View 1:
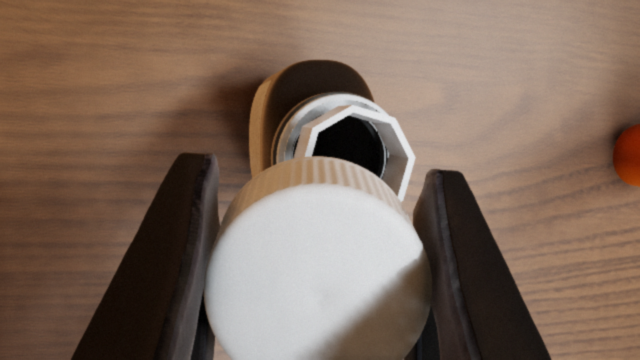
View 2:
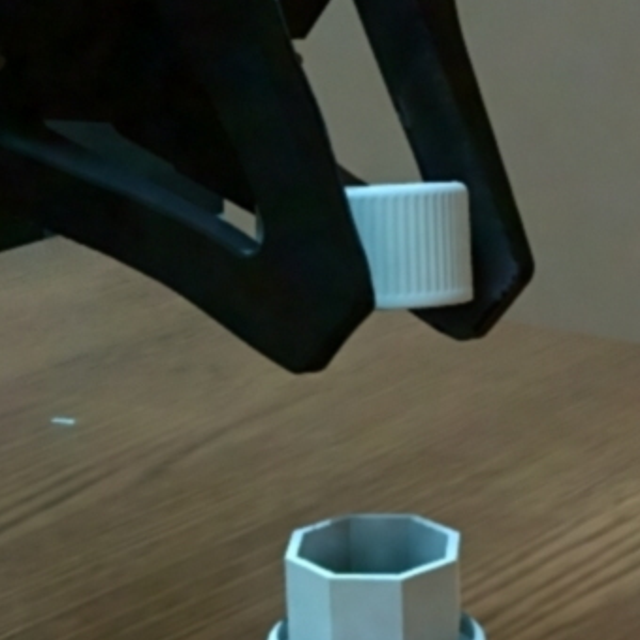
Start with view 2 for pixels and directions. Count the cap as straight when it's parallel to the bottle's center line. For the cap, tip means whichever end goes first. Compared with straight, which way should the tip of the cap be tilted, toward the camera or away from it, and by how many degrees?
Away from the camera, 12°
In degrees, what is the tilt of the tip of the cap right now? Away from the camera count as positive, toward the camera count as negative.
-12°
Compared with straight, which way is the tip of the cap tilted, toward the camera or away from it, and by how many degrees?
Toward the camera, 12°
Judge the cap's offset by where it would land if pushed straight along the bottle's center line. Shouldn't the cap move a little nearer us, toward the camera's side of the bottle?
Yes
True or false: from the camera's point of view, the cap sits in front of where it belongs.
False
